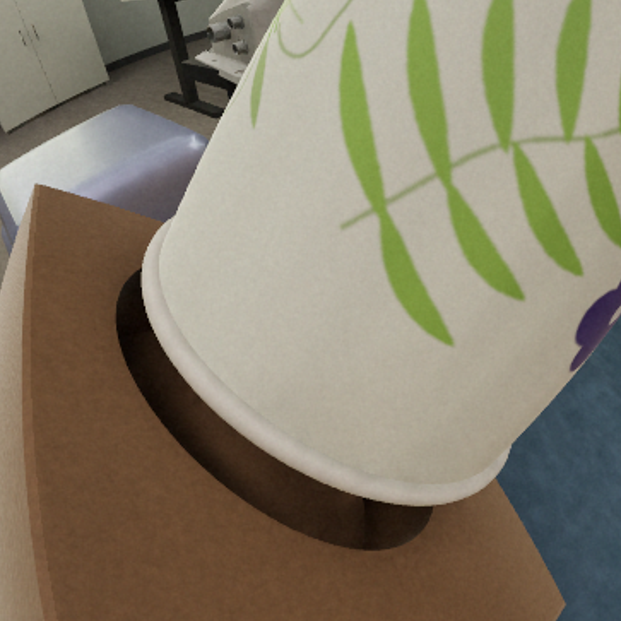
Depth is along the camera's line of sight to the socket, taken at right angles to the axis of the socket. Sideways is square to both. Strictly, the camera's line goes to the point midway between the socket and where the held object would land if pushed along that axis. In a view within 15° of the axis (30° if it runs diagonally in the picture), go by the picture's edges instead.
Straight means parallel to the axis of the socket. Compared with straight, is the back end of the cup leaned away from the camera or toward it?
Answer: Toward the camera
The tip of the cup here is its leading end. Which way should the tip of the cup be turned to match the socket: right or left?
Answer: Left
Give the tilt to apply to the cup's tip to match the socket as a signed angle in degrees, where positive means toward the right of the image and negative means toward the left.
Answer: -6°
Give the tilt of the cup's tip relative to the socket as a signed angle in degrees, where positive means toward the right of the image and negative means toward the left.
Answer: +6°
